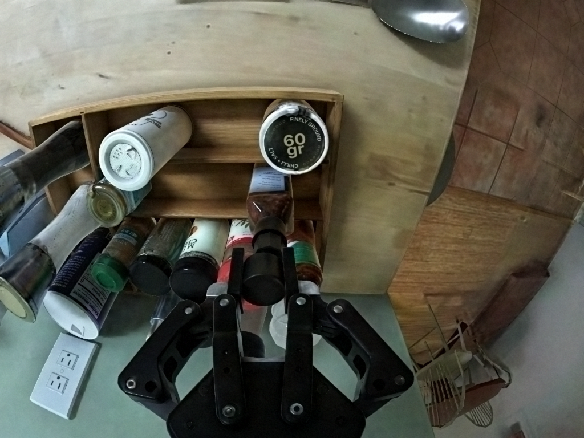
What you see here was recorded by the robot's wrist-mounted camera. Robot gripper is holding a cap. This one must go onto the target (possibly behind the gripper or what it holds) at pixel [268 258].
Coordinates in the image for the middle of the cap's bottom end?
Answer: (263, 268)
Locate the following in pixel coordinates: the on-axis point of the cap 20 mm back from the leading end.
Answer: (263, 291)
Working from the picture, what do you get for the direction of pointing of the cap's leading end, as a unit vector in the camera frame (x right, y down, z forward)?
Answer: [-0.08, -0.51, 0.86]
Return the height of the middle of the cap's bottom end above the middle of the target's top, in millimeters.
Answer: 15.0 mm
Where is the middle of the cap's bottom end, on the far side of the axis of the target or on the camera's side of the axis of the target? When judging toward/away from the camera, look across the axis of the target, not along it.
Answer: Camera's side
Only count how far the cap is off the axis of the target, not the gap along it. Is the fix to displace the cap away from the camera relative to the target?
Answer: Yes
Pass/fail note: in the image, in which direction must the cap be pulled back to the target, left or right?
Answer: Right
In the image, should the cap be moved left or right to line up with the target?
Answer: Right
